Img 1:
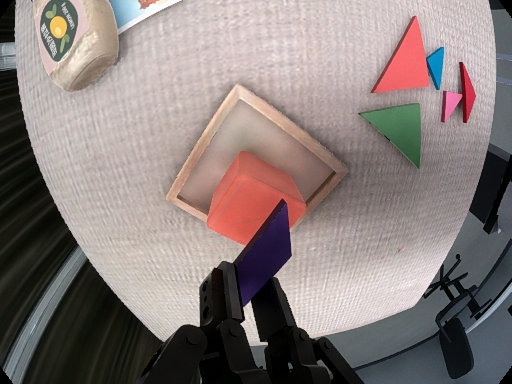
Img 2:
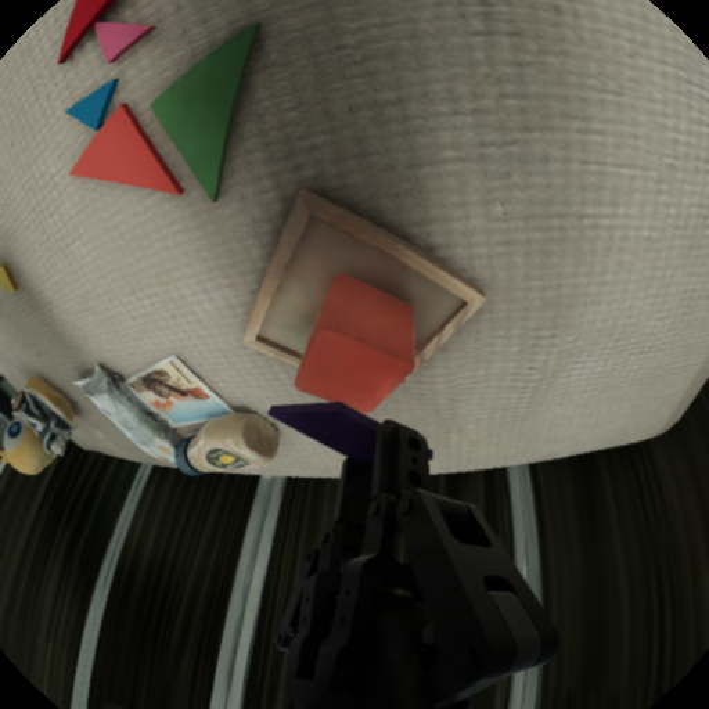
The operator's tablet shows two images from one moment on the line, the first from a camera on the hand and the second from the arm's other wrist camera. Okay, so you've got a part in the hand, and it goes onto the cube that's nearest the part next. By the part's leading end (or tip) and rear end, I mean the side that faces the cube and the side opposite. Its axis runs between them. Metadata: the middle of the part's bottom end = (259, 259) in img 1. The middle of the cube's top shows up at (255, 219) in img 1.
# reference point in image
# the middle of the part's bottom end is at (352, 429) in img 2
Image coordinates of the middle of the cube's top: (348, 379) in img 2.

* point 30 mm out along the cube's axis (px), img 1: (257, 250)
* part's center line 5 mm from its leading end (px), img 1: (261, 264)
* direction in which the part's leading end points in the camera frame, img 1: [-0.23, -0.41, 0.88]
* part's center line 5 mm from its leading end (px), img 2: (349, 437)
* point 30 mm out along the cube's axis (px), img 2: (341, 427)
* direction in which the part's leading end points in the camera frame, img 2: [0.20, -0.56, 0.80]
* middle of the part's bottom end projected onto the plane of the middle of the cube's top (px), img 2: (358, 378)
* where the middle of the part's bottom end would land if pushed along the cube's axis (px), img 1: (256, 225)
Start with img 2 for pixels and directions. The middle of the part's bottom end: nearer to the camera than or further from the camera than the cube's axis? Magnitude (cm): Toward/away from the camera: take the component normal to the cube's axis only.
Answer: 0.2 cm nearer
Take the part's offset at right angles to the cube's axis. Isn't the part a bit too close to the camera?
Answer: Yes
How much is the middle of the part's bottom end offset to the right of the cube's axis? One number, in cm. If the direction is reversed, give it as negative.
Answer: 0.5
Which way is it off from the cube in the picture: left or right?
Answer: Right
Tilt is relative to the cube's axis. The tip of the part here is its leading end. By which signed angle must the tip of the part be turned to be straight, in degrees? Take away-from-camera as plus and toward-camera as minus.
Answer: -10°
